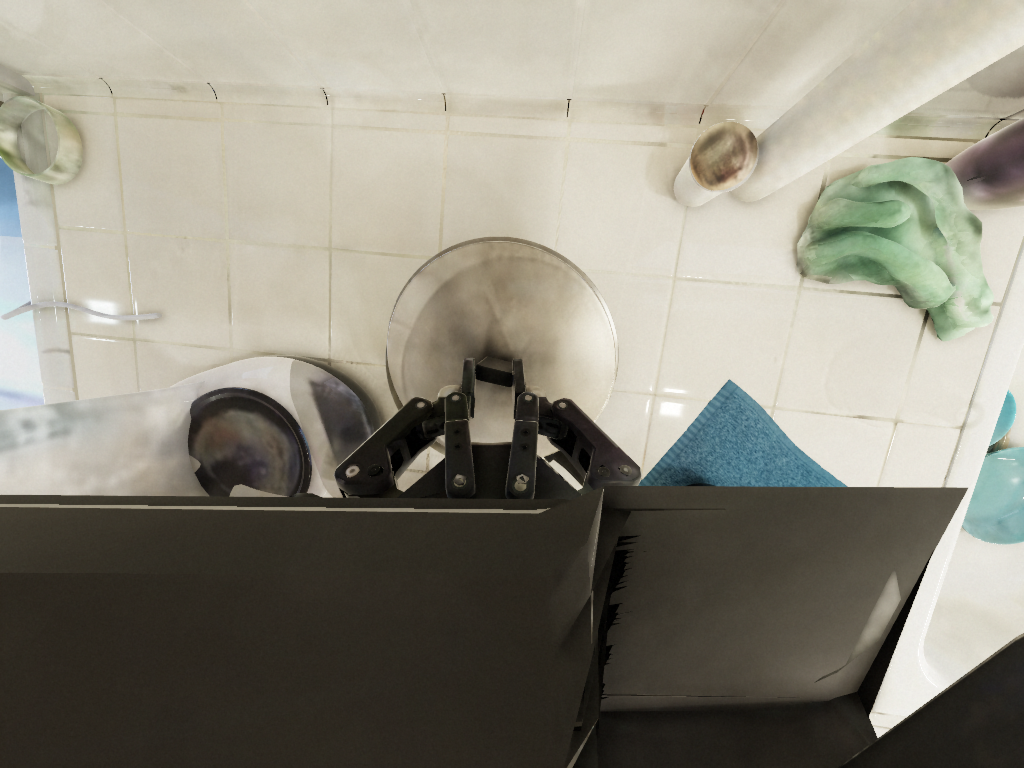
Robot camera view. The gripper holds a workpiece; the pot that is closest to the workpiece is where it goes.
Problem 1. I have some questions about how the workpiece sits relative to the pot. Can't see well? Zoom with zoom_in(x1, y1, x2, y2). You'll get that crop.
zoom_in(280, 100, 700, 520)
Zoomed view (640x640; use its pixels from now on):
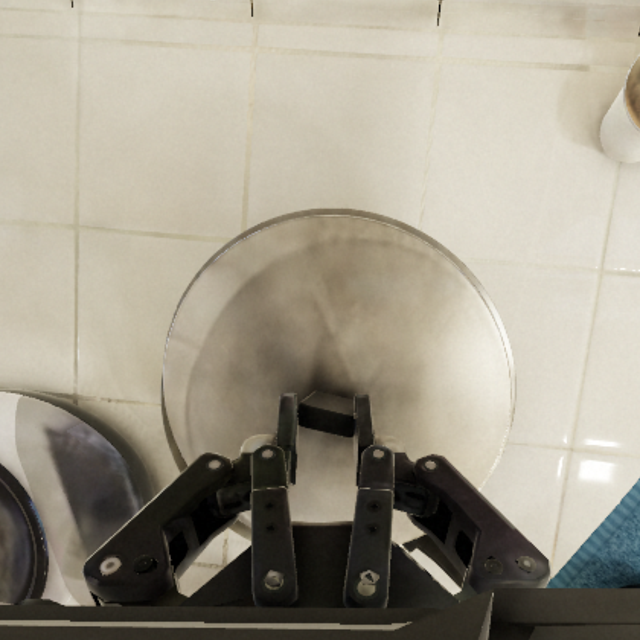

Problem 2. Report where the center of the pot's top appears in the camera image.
(314, 406)

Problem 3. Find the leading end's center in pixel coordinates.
(336, 399)

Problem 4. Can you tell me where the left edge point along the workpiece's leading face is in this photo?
(165, 398)

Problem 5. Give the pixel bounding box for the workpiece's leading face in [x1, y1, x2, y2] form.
[163, 209, 515, 551]

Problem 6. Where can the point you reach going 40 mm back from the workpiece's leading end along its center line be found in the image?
(325, 423)

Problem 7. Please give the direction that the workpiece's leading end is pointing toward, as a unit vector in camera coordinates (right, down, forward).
[0.07, -0.32, 0.95]

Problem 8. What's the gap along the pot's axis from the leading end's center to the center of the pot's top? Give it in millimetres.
Unclear when looking along the axis: probably 8 to 36 mm. A side view would help.

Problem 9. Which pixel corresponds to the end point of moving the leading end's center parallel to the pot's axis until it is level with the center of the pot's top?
(339, 396)

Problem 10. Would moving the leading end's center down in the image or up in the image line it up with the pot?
down

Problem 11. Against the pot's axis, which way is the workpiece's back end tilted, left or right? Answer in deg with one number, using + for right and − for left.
0

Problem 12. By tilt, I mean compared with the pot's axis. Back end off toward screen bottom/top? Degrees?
Toward screen bottom, 10°

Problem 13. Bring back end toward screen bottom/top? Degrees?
Toward screen top, 10°
